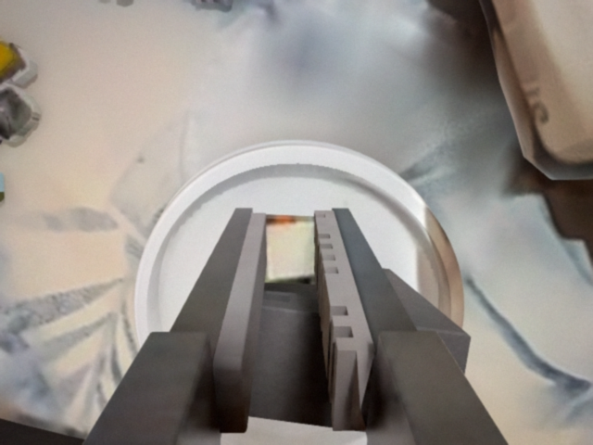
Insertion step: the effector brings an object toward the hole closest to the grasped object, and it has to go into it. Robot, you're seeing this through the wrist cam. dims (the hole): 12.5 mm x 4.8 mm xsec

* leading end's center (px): [290, 279]
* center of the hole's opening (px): [260, 295]
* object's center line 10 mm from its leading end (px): [292, 236]
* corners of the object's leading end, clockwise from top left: [264, 275], [316, 277], [317, 284], [263, 282]
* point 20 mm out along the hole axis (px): [272, 203]
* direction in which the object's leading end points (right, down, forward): [-0.05, 0.97, 0.23]
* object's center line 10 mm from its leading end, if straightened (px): [296, 235]
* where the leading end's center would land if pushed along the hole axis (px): [288, 295]

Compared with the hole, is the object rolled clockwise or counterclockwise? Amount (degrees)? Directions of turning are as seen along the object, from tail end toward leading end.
counterclockwise, 2.7°

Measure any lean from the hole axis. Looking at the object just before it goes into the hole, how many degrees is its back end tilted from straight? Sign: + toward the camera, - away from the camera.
+9.2°

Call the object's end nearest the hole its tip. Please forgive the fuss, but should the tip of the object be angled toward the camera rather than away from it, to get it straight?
Yes

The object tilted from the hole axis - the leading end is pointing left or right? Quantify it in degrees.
right, 5.0°

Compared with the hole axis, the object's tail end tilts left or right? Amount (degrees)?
left, 5.0°

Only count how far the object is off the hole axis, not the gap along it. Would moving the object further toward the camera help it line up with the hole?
Yes

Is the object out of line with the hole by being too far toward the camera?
No

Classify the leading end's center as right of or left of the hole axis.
right

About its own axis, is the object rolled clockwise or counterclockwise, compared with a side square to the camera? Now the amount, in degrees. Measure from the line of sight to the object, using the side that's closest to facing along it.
counterclockwise, 1.3°
